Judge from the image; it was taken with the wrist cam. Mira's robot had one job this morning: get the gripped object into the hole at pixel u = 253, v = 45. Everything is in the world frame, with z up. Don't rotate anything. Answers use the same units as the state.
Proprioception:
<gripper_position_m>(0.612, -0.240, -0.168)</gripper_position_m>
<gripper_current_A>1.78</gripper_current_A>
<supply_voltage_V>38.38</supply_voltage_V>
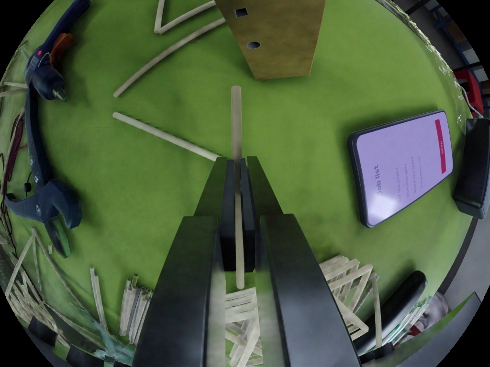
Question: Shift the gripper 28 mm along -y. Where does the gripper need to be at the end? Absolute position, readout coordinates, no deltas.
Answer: (0.612, -0.268, -0.168)
